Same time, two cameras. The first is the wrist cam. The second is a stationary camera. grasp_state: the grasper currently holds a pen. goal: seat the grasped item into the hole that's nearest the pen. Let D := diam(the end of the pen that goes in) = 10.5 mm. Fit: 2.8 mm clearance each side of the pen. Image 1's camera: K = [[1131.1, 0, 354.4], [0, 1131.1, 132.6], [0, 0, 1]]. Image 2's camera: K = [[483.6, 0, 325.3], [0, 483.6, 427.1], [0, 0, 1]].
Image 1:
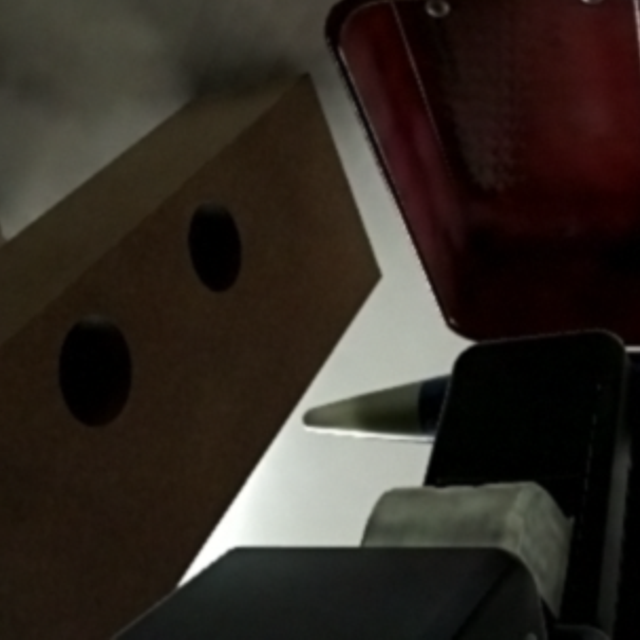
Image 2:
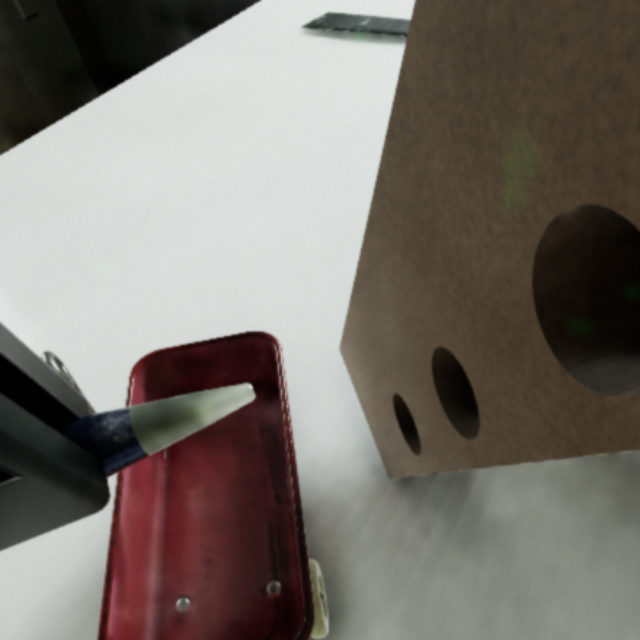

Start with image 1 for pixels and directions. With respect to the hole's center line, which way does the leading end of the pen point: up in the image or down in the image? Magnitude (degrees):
0°

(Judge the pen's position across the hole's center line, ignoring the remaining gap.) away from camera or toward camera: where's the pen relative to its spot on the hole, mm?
away from camera, 7.7 mm

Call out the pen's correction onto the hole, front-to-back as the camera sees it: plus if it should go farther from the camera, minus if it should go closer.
-7.7 mm

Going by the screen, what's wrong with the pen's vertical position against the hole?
It's low

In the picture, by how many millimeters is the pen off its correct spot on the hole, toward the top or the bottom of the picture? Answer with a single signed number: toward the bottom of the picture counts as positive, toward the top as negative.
+9.4 mm
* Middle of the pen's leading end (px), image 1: [306, 420]
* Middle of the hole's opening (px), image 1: [96, 370]
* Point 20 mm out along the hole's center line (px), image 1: [209, 359]
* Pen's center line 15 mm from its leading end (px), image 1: [404, 413]
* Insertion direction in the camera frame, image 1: [-0.88, 0.17, 0.44]
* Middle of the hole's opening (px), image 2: [453, 394]
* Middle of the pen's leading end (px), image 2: [253, 390]
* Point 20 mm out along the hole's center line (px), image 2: [339, 436]
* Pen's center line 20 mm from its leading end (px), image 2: [135, 432]
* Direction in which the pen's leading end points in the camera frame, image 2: [0.94, -0.34, 0.07]
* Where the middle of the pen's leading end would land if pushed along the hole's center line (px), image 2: [424, 329]
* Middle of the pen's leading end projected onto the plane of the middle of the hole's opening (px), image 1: [132, 432]
